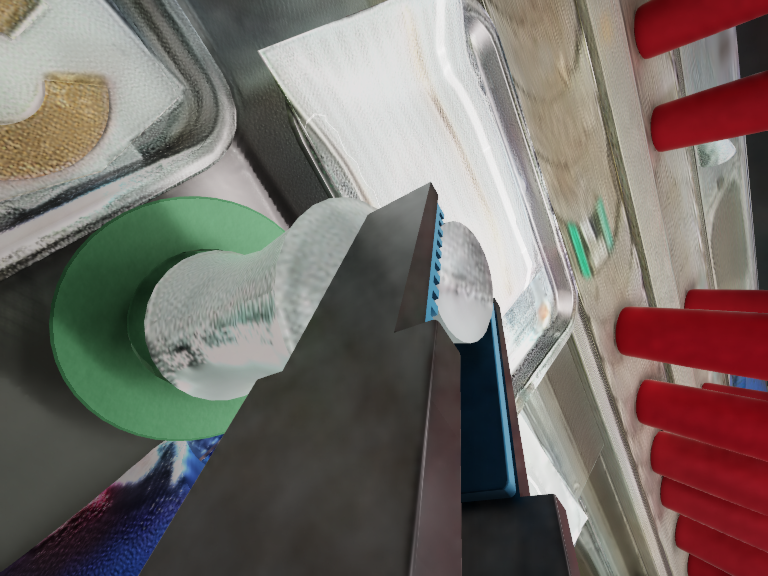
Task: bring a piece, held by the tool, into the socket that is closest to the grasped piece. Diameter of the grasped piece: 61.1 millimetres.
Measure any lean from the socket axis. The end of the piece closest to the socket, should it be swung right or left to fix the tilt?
It should be swung right.
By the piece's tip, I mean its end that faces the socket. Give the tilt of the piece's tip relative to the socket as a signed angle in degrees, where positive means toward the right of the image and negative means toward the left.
-12°
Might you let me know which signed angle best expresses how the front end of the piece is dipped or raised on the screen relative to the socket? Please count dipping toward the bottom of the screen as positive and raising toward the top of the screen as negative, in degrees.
+10°
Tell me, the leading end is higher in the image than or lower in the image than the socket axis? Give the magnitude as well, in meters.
0.0008 m higher
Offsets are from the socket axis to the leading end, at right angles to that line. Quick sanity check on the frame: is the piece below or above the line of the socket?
Above
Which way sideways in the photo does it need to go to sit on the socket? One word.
left
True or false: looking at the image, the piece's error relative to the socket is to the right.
True
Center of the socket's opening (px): [211, 318]
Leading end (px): [229, 323]
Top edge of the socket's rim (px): [210, 248]
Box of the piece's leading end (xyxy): [145, 250, 292, 400]
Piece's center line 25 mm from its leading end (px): [261, 317]
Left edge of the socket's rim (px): [126, 324]
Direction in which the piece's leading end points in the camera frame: [-0.74, 0.15, 0.65]
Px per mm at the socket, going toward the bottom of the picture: 2.1
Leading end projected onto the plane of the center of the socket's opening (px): [215, 316]
